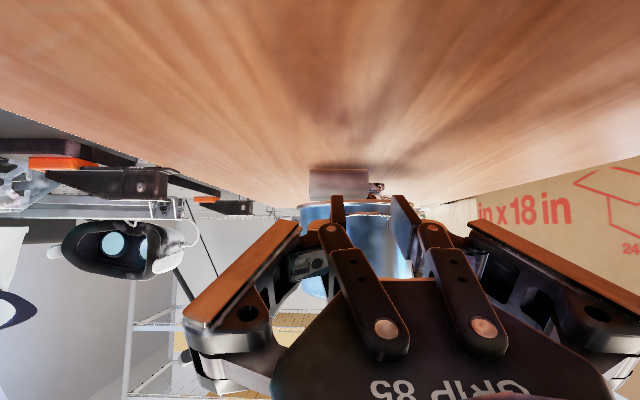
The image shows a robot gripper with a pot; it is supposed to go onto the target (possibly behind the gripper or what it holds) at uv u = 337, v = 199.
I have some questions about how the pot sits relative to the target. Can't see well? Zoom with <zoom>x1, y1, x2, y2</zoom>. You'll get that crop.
<zoom>230, 120, 440, 330</zoom>
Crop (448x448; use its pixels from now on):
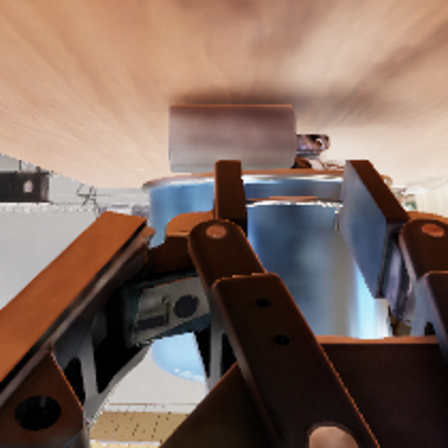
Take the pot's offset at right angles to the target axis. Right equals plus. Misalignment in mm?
13.7 mm
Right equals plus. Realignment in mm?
-13.7 mm
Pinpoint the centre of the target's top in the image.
[228, 170]
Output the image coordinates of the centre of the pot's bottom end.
[263, 183]
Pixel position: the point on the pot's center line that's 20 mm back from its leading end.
[264, 234]
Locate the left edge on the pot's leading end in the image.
[140, 185]
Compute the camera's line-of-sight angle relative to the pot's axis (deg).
85
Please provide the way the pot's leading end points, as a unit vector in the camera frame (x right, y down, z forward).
[-0.01, -0.99, 0.12]
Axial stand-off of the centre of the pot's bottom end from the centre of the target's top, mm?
5.2 mm
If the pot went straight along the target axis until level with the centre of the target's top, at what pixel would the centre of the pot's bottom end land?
[263, 170]
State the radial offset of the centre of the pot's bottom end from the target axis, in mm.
13.8
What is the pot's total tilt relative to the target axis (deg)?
1
